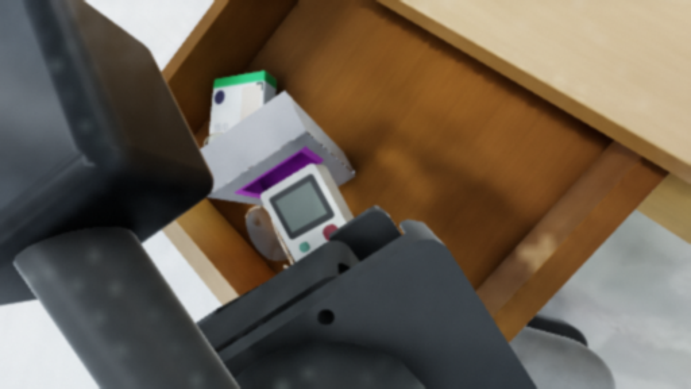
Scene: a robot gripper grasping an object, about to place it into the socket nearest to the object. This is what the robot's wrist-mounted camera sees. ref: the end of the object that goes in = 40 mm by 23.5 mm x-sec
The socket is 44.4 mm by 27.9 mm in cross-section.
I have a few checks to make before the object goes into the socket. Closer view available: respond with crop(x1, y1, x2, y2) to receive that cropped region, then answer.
crop(200, 90, 360, 250)
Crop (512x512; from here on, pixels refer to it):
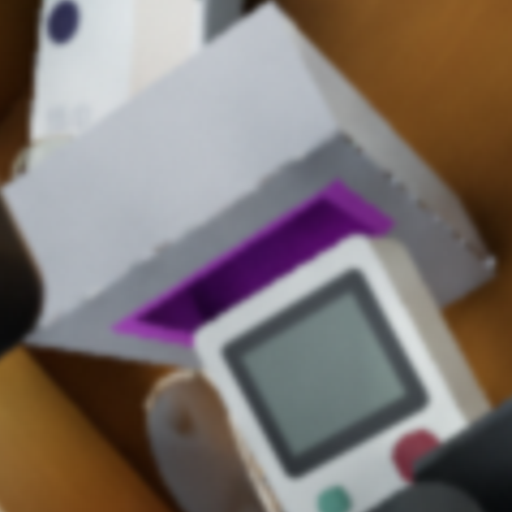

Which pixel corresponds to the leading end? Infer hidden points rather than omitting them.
(297, 282)

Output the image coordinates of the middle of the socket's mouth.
(261, 274)

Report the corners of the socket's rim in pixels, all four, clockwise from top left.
(132, 320), (324, 196), (377, 232), (210, 337)

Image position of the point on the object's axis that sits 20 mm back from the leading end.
(345, 371)

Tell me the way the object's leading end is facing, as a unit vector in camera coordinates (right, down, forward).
[-0.48, -0.88, 0.03]

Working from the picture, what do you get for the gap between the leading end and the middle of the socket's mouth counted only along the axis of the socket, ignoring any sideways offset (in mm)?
5.9

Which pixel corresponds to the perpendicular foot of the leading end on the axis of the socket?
(274, 298)

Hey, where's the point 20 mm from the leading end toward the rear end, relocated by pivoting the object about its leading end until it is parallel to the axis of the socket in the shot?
(340, 370)

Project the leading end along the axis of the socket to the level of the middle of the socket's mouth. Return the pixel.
(285, 257)

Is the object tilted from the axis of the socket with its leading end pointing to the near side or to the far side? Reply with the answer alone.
Near side

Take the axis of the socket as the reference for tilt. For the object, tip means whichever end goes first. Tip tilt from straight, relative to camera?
11.4° toward the camera.

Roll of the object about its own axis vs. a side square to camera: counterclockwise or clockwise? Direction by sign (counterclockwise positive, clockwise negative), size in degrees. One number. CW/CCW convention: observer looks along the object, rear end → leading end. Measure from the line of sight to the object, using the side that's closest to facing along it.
20.2

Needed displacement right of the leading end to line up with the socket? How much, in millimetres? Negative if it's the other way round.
-5.5

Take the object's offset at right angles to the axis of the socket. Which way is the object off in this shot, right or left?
It's off to the right.

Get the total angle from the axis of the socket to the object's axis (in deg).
11.6
